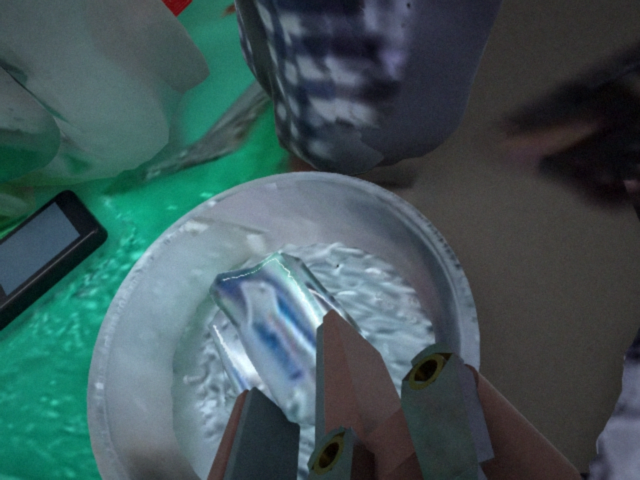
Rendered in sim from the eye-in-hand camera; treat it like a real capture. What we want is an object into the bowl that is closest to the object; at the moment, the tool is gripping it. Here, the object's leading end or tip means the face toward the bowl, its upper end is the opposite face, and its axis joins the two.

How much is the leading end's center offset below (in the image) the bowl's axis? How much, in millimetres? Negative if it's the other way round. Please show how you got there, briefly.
Leading end at [290, 342], bowl at [268, 329]
Gap along the axis ≈ 13.1 mm
Pushed straight in, it lands at [301, 355]
Its miss has a component of 28.5 px toward the bottom of the picture
Scale that way ≈ 2.72 px/mm
Offset = 28.5 / 2.72 = 10.5 mm
Answer: 10.5

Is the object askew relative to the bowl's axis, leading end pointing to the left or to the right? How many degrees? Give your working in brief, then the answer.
Leading end at [290, 342]
10 mm back along its center line: [272, 337]
If it were straight, that would be at [280, 331]
The difference has a component of 7.8 px to the left
At about 3.15 px/mm, that's 7.8 / 3.15 = 2.5 mm
Its upper end leans asin(2.5 / 10) = 14° that way, so its leading end points to the right
Answer: Right, 14 deg

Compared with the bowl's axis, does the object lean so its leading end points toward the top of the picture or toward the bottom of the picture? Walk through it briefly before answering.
Leading end at [290, 342]
10 mm back along its center line: [272, 337]
If it were straight, that would be at [280, 331]
The difference has a component of 5.1 px toward the bottom of the picture
At about 3.15 px/mm, that's 5.1 / 3.15 = 1.6 mm
Its upper end leans asin(1.6 / 10) = 9° that way, so its leading end points toward the top of the picture
Answer: Up

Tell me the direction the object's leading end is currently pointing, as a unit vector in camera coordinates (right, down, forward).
[0.47, 0.33, 0.82]
